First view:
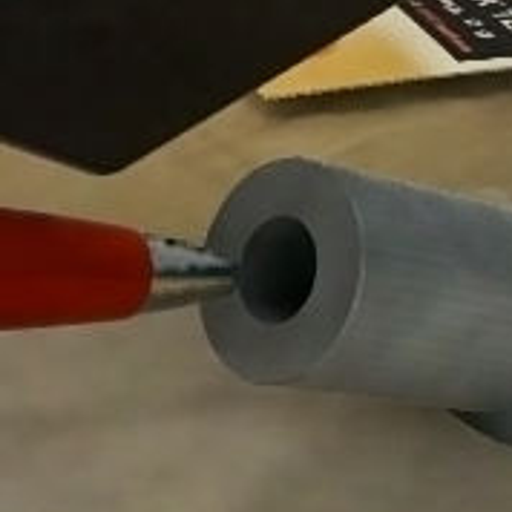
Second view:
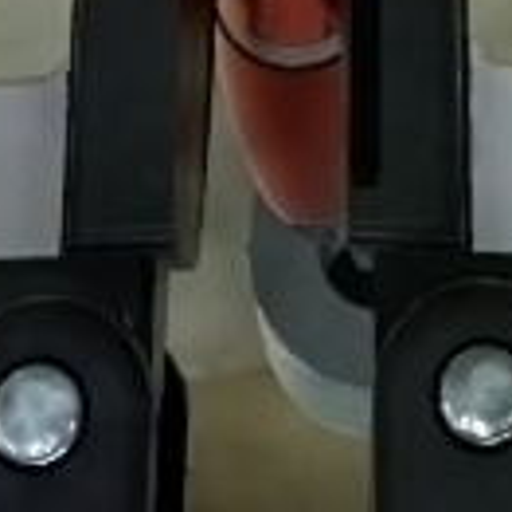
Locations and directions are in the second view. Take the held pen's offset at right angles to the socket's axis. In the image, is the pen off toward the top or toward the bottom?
Bottom
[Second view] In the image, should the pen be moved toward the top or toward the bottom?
Top
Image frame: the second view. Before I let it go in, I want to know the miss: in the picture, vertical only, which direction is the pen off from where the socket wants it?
Down
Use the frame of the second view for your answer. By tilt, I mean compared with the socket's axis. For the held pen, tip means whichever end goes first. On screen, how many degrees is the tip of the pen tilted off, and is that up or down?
6°, down
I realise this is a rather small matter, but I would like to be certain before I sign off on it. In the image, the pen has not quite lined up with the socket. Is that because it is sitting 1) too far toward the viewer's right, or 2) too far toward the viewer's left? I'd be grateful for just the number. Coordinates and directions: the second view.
2
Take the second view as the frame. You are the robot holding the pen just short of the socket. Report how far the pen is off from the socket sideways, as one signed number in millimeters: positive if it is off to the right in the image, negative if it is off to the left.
-6.2 mm
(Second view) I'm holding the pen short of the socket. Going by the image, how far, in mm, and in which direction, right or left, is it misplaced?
6.2 mm, left
